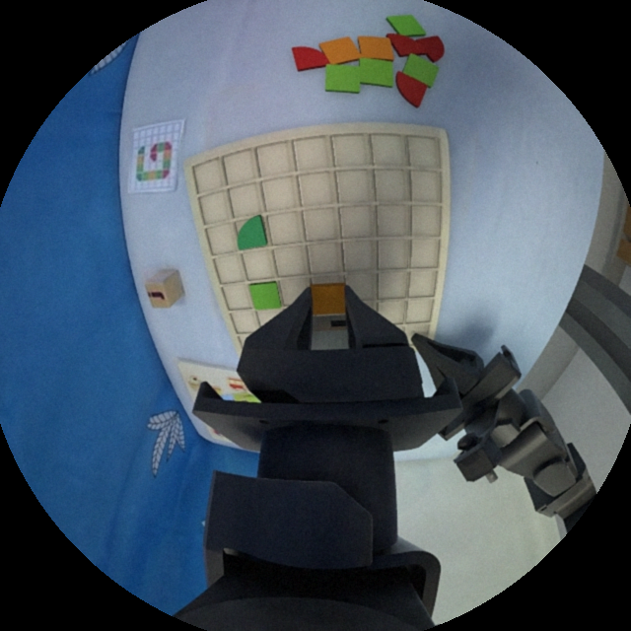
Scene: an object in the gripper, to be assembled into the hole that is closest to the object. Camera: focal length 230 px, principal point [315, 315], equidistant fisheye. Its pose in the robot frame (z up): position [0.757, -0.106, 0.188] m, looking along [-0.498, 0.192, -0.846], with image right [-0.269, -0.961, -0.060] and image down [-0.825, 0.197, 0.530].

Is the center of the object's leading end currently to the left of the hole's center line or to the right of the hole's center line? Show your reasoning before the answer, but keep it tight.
Leading end at [329, 312], hole at [348, 323]
Gap along the axis ≈ 8.2 mm
Pushed straight in, it lands at [330, 319]
Its miss has a component of 17.1 px to the left
Scale that way ≈ 1.27 px/mm
Offset = 17.1 / 1.27 = 13.5 mm
Answer: left
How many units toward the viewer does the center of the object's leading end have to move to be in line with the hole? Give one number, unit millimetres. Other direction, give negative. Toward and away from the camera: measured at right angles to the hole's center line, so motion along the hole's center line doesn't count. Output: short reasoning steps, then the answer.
Leading end at [329, 312], hole at [348, 323]
Gap along the axis ≈ 8.2 mm
Pushed straight in, it lands at [330, 319]
Its miss has a component of 4.6 px away from the viewer
Scale that way ≈ 0.92 px/mm
Offset = 4.6 / 0.92 = 5.0 mm
Answer: 5.0
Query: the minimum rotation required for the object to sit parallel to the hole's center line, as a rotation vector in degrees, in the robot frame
[0, -1, 1]
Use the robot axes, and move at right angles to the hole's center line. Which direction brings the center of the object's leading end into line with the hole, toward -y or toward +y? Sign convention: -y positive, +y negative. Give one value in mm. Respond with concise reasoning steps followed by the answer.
Move to the right ≈ 13.4 mm, along [-0.16, -0.99, -0.01]
Move away from the viewer ≈ -5.0 mm, along [0.22, -0.02, -0.98]
y: 13.4 × -0.99 + -5.0 × -0.02 = -13.2 mm
Answer: 13.2
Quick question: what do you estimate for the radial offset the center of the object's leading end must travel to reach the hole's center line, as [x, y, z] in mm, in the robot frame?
[-3.2, -13.1, 4.7]
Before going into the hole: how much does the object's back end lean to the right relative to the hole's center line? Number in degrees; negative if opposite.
1
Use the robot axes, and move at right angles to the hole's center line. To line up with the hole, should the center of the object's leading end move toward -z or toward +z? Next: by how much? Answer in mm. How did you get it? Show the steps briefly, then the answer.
Move to the right ≈ 13.4 mm, along [-0.16, -0.99, -0.01]
Move away from the viewer ≈ -5.0 mm, along [0.22, -0.02, -0.98]
z: 13.4 × -0.01 + -5.0 × -0.98 = 4.8 mm
Answer: +z, 4.8 mm
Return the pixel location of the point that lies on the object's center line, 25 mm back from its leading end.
[327, 286]
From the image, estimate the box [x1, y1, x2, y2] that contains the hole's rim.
[330, 319, 366, 327]
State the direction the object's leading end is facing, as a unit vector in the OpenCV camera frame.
[0.11, 0.72, 0.69]
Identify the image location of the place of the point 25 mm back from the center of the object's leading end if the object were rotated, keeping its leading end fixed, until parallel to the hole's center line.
[327, 286]
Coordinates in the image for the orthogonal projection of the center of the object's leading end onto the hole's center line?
[347, 315]
